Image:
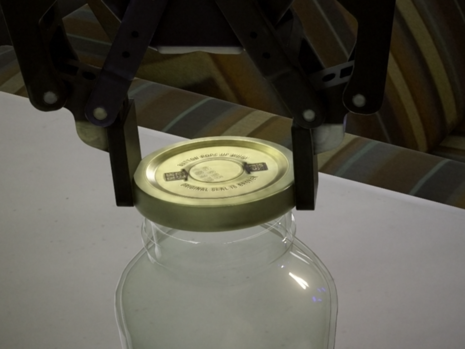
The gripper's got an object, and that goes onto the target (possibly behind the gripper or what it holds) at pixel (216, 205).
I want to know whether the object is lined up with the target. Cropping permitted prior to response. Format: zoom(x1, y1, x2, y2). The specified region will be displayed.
zoom(70, 70, 340, 340)
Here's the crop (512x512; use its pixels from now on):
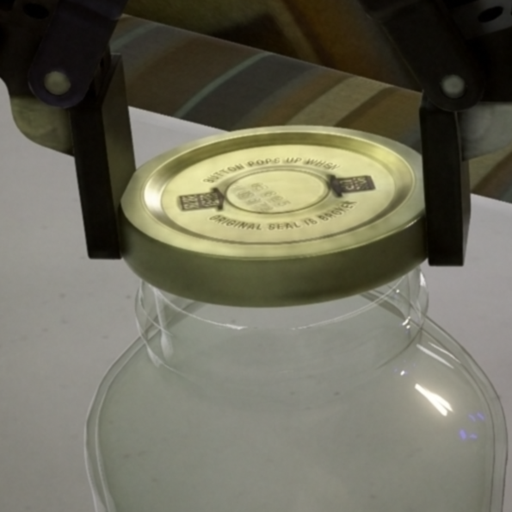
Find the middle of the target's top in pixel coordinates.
[278, 256]
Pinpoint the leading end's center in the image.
[281, 235]
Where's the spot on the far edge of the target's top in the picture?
[273, 187]
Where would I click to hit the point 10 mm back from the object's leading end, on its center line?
[278, 190]
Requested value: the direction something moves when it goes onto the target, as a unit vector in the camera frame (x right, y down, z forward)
[0.05, 0.86, 0.50]
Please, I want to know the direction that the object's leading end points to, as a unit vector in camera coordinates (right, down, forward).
[0.06, 0.91, 0.42]
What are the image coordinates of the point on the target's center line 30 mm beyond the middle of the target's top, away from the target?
[269, 128]
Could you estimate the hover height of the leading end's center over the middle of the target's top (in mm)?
5.1 mm
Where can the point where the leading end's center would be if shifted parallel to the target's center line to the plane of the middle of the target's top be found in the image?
[282, 256]
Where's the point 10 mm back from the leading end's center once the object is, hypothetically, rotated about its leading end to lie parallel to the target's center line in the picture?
[278, 193]
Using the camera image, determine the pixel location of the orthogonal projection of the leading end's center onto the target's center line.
[276, 235]
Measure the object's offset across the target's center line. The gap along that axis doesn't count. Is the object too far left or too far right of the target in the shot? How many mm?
Right, 0.8 mm
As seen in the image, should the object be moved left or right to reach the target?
Left
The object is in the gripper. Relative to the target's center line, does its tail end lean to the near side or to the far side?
Far side
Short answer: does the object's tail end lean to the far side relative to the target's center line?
Yes
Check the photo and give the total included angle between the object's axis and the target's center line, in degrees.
5 deg
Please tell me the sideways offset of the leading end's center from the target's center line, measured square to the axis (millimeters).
0.9 mm
